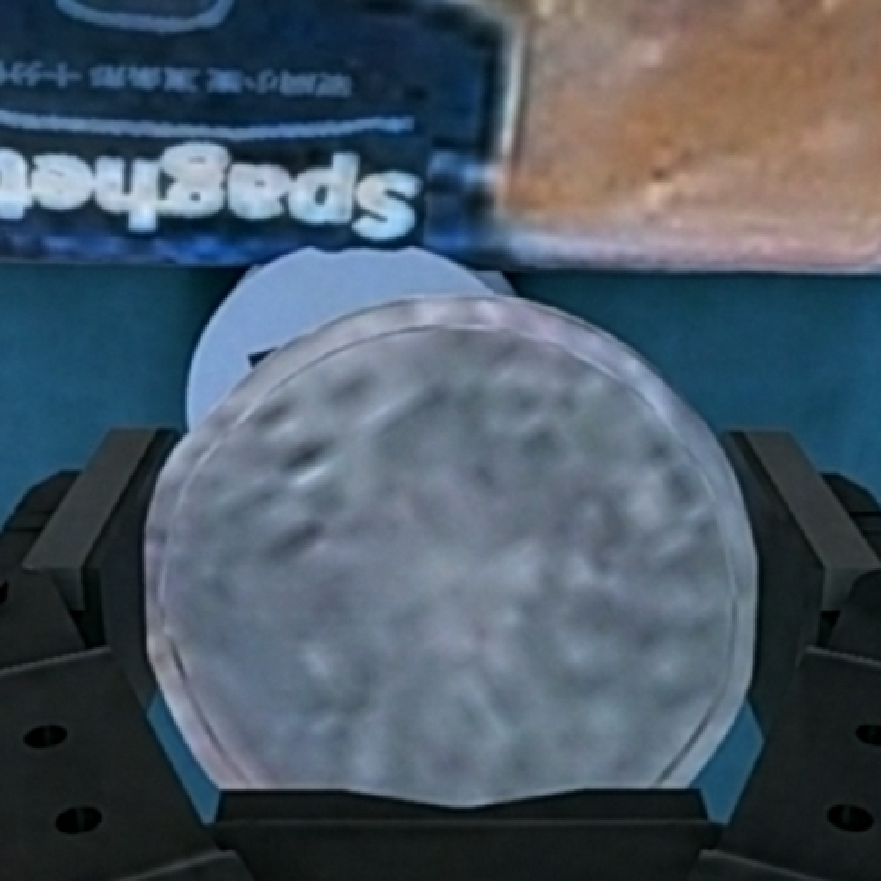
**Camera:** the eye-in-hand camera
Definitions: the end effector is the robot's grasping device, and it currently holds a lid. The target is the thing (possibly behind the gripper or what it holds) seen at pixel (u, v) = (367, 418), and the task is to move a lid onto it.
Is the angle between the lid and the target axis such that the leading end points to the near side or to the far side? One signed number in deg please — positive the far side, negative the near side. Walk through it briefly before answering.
Leading end at (449, 589)
10 mm back along its center line: (450, 618)
If it were straight, that would be at (446, 637)
The difference has a component of 18.4 px to the near side
At about 9.25 px/mm, that's 18.4 / 9.25 = 2.0 mm
Its rear end leans asin(2.0 / 10) = 12° that way, so its leading end points to the far side
Answer: +12
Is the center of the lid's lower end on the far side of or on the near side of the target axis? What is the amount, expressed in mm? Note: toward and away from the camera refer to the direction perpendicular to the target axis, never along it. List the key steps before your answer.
Leading end at (449, 589), target at (367, 418)
Gap along the axis ≈ 87.2 mm
Pushed straight on, it lands at (464, 340)
Its miss has a component of 91.6 px to the near side
Scale that way ≈ 5.84 px/mm
Offset = 91.6 / 5.84 = 15.7 mm
Answer: near side, 15.7 mm
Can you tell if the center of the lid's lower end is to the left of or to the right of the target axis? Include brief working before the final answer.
Leading end at (449, 589), target at (367, 418)
Gap along the axis ≈ 87.2 mm
Pushed straight on, it lands at (464, 340)
Its miss has a component of 83.9 px right
Scale that way ≈ 6.17 px/mm
Offset = 83.9 / 6.17 = 13.6 mm
Answer: right
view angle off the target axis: 21°
